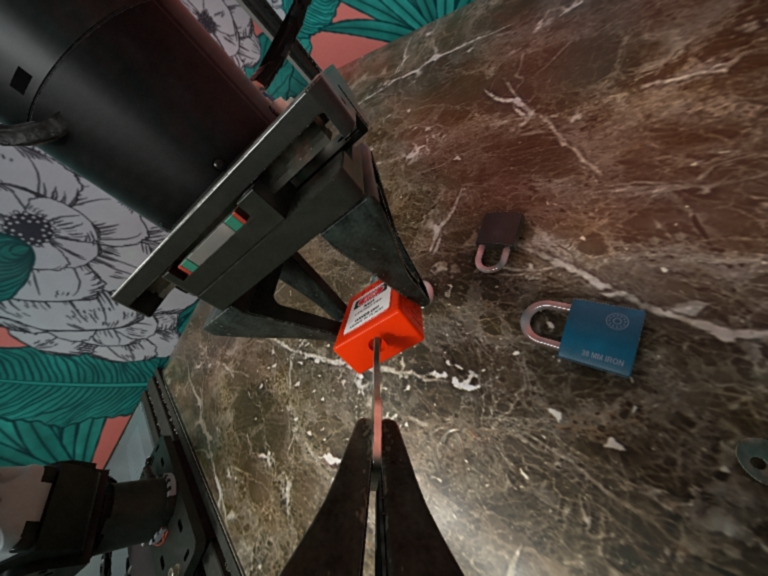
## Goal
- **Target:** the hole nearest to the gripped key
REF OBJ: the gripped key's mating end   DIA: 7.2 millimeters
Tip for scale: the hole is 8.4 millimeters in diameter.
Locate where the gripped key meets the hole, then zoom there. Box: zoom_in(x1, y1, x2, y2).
zoom_in(340, 300, 440, 400)
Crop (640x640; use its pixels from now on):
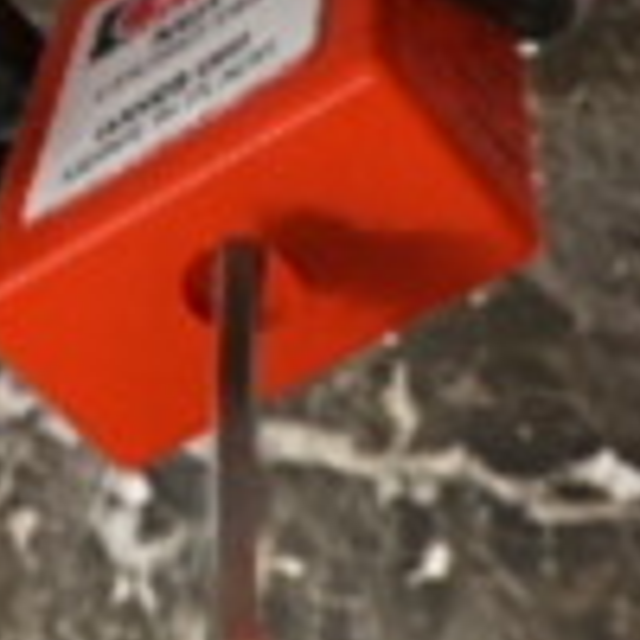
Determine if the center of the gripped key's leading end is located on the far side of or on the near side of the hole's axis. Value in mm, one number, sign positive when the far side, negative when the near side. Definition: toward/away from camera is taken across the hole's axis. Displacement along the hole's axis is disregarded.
-5.5
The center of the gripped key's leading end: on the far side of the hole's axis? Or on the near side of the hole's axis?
near side
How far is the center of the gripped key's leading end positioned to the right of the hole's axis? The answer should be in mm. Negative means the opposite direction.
-0.8
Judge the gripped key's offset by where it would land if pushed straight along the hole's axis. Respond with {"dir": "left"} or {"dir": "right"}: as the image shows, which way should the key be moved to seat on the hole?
{"dir": "right"}
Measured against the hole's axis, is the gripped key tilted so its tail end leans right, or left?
right
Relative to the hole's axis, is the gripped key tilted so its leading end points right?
no
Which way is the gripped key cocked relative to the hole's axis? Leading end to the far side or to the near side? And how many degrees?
near side, 2.8°
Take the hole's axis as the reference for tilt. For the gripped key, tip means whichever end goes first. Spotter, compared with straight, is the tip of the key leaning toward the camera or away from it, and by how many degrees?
Toward the camera, 2.8°
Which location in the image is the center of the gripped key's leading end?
[234, 247]
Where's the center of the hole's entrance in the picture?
[239, 289]
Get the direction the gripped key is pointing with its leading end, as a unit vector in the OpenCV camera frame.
[-0.01, -0.53, 0.85]
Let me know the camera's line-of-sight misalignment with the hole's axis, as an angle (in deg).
40.8°
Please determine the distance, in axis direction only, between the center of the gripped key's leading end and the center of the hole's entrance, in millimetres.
2.3 mm
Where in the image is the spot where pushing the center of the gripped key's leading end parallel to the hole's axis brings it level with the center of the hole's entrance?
[237, 226]
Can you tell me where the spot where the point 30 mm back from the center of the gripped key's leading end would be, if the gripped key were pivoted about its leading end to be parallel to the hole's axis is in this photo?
[184, 606]
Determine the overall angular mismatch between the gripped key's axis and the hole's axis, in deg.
5.6°
